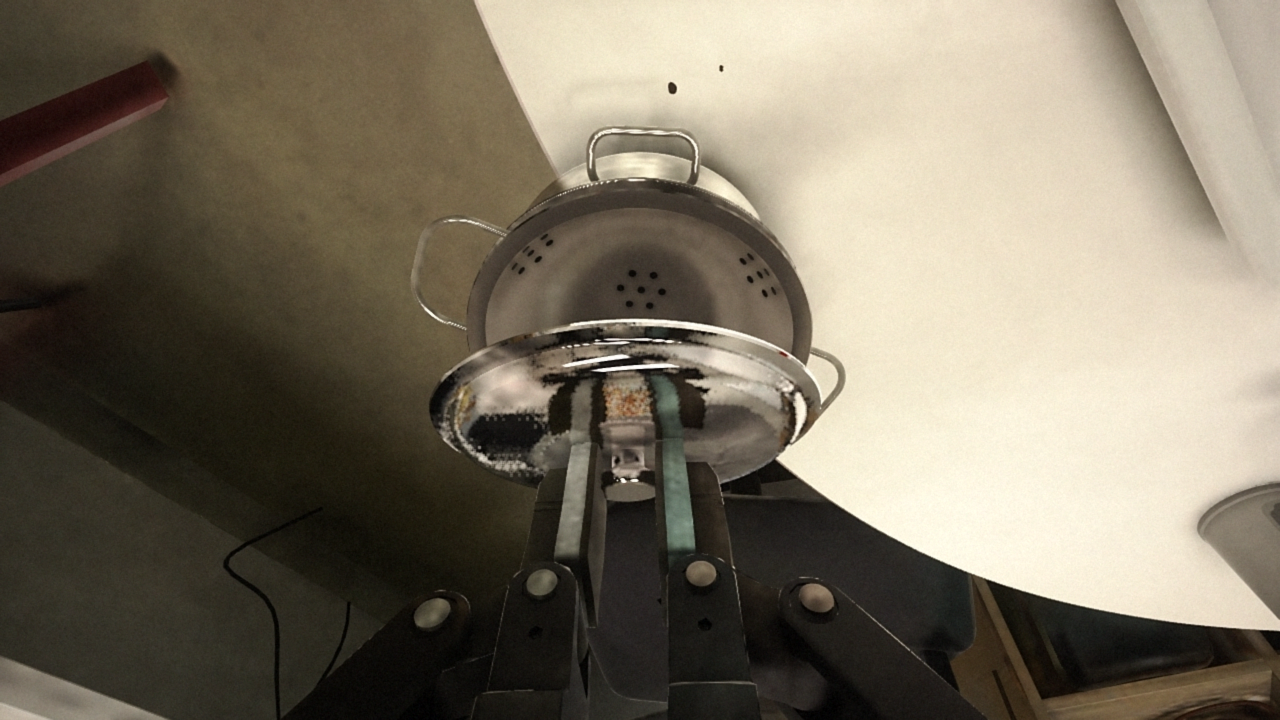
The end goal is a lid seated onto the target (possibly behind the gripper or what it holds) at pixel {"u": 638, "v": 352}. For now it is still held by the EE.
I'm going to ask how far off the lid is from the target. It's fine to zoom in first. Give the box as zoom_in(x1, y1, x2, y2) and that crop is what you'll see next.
zoom_in(350, 70, 970, 690)
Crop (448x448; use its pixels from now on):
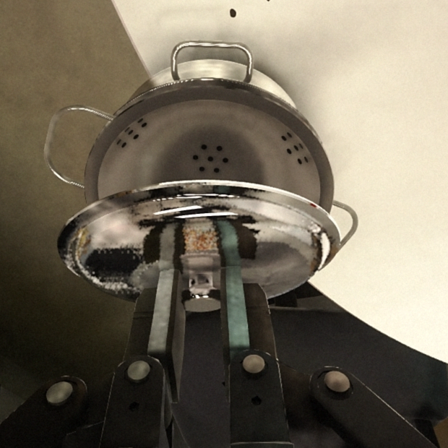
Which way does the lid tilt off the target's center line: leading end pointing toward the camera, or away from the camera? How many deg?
Toward, 21°
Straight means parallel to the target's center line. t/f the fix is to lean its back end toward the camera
true
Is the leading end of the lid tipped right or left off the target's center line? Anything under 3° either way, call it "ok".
Left
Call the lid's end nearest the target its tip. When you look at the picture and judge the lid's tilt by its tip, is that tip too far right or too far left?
The tip is too far left.
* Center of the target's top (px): (208, 203)
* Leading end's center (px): (200, 255)
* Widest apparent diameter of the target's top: 252 px
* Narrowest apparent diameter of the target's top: 199 px
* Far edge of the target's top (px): (203, 286)
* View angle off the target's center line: 39°
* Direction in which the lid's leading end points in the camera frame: [-0.03, -0.87, 0.49]
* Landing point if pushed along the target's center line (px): (203, 204)
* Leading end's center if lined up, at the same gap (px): (206, 254)
